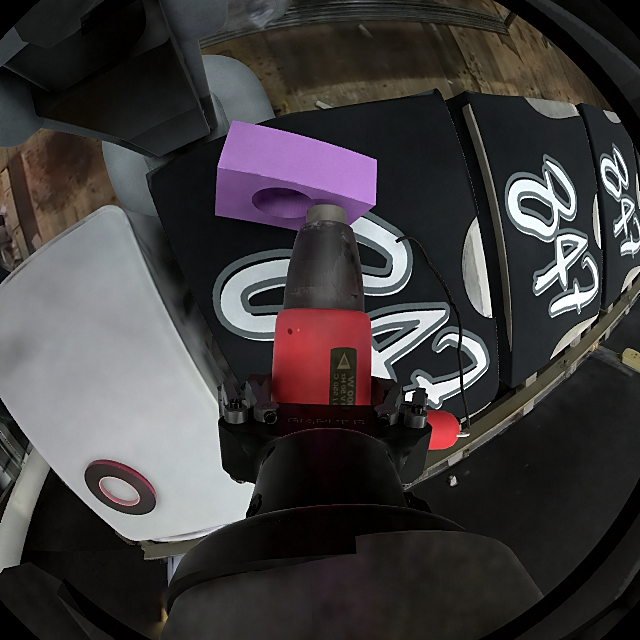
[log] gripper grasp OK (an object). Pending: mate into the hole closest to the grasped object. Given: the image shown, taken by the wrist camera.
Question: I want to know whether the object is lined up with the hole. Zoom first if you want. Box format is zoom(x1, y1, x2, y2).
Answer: zoom(160, 160, 510, 510)
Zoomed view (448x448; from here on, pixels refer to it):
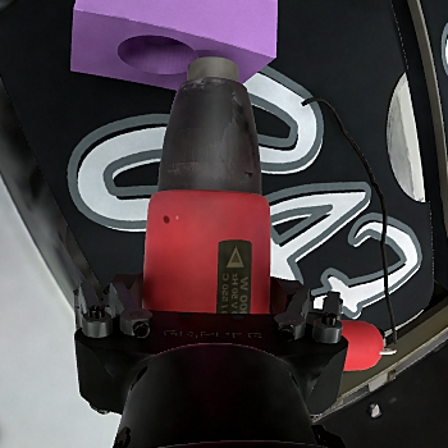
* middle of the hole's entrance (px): (157,56)
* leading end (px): (213,67)
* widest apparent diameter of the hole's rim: 82 px
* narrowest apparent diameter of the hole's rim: 38 px
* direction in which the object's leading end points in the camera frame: [0.03, -1.00, 0.06]
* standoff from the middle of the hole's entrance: 5.5 mm
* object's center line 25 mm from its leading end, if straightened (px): (209,103)
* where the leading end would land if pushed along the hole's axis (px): (214,59)
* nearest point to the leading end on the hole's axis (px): (156,63)
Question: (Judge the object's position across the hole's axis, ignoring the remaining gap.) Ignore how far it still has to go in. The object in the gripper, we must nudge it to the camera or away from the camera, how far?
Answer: Away from the camera, 5.0 mm.
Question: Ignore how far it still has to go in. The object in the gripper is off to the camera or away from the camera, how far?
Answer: To the camera, 5.0 mm.
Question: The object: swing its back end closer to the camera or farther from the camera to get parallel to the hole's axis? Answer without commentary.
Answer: closer
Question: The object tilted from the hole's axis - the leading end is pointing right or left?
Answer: left
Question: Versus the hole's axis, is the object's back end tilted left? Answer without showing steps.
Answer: no
